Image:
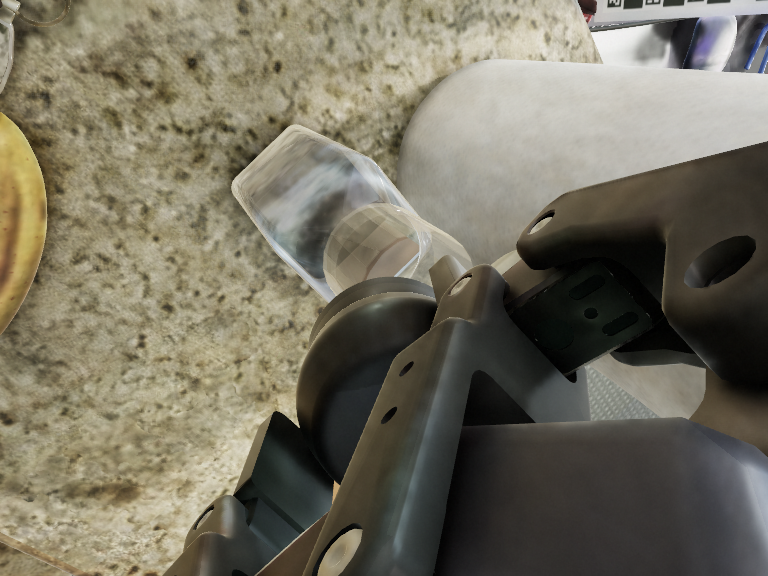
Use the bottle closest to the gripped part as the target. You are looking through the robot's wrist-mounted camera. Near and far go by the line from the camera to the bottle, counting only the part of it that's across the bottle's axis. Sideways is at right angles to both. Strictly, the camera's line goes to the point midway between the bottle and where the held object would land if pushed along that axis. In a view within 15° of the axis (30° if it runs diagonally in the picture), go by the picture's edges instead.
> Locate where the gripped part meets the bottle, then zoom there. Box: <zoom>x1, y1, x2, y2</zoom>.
<zoom>110, 160, 520, 570</zoom>
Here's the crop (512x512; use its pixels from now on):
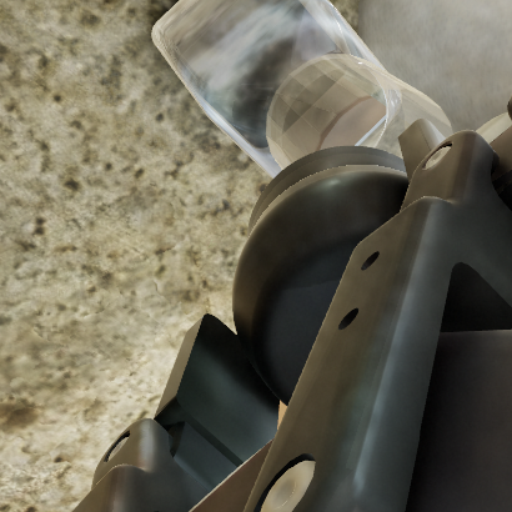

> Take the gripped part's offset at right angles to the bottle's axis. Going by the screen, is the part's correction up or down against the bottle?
The correction is up on the screen.

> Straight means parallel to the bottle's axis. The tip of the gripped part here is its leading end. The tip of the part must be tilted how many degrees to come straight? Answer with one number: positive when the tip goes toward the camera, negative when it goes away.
+15°

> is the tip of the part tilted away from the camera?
yes

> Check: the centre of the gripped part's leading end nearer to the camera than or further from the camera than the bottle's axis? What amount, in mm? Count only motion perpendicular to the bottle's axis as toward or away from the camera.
9.2 mm nearer

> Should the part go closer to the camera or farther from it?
Farther
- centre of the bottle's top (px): [387, 168]
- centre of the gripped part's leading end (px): [347, 241]
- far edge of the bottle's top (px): [430, 213]
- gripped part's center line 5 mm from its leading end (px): [350, 249]
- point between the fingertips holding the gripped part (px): [334, 254]
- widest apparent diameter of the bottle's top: 158 px
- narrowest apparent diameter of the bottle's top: 129 px
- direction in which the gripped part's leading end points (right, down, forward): [-0.11, -0.30, 0.95]
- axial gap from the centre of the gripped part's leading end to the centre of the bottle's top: 22.4 mm
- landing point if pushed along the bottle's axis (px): [314, 202]
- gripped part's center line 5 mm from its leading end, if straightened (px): [356, 250]
